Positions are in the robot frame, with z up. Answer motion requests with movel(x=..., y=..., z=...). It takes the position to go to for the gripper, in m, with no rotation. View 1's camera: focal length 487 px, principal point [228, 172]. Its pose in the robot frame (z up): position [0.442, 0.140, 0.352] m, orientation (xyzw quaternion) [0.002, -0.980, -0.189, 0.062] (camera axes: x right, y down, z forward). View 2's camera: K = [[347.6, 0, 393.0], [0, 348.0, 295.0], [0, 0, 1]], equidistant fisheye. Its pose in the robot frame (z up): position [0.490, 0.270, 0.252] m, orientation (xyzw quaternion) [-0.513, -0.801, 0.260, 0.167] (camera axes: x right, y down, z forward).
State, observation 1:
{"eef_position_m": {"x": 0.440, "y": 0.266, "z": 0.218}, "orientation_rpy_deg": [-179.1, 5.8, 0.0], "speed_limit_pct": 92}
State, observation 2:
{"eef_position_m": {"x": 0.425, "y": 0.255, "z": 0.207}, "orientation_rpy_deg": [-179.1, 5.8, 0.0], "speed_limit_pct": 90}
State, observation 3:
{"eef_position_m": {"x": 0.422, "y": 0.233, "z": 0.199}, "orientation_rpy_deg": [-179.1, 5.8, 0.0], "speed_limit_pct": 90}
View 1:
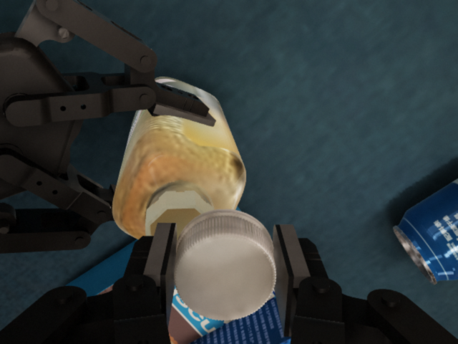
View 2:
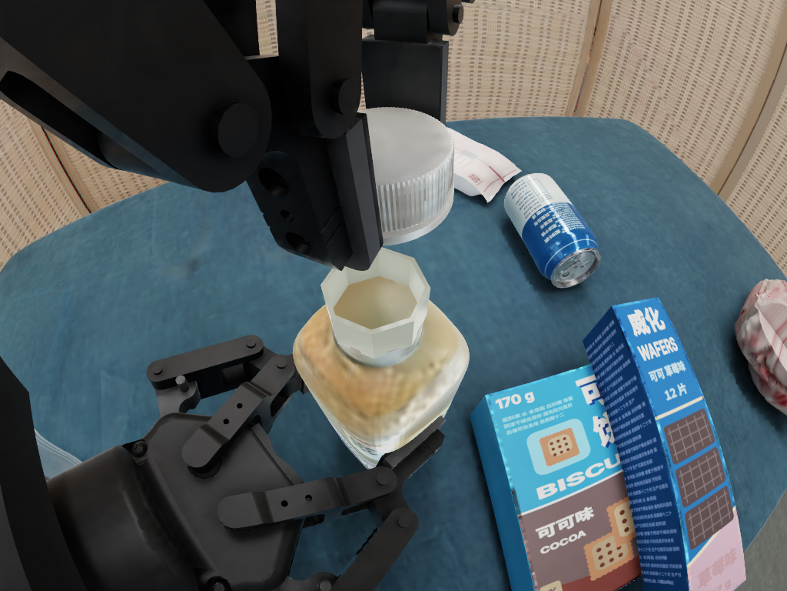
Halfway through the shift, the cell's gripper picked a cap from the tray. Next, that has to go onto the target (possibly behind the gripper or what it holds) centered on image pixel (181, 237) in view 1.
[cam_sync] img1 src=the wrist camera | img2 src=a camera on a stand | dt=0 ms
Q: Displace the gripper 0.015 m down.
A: movel(x=0.422, y=0.233, z=0.184)

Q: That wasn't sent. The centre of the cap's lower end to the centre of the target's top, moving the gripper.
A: movel(x=0.437, y=0.237, z=0.179)

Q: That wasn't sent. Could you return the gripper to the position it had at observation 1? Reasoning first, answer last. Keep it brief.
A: Now at {"x": 0.422, "y": 0.233, "z": 0.199}
Move by {"x": 0.018, "y": 0.033, "z": 0.019}
x: 0.422 + 0.018 = 0.440
y: 0.233 + 0.033 = 0.266
z: 0.199 + 0.019 = 0.218
=> movel(x=0.440, y=0.266, z=0.218)
